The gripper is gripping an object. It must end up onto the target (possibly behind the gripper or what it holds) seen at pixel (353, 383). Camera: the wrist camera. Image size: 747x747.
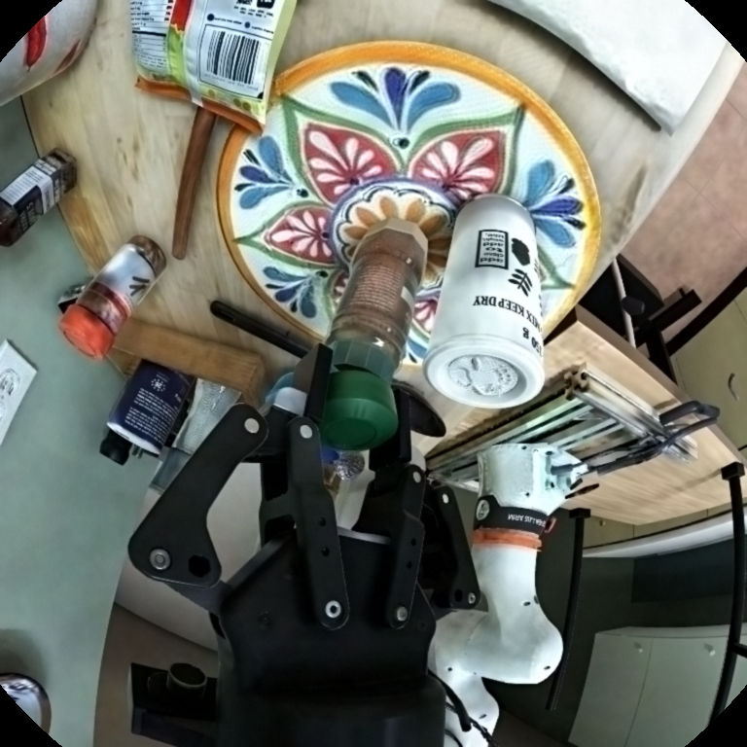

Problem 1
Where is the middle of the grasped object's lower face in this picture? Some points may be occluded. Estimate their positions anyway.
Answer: (349, 400)

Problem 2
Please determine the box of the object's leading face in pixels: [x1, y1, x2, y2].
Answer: [305, 369, 393, 425]

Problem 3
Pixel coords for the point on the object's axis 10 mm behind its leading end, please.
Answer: (350, 418)

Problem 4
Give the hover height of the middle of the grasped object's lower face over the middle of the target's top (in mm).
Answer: 9.1

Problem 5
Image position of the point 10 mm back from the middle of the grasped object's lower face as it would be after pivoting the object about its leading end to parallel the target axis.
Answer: (344, 420)

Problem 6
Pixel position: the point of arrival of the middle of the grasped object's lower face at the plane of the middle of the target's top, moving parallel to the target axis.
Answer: (354, 383)

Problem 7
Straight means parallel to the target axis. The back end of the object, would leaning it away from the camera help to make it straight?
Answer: Yes

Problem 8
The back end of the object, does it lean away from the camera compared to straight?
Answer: No

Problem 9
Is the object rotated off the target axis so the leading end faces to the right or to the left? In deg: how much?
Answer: 13° left

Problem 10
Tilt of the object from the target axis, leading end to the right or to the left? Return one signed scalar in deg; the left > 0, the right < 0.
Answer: 13

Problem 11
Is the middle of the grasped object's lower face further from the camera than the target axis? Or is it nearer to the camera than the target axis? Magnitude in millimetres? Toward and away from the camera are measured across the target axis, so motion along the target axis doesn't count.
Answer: 0.1 mm further
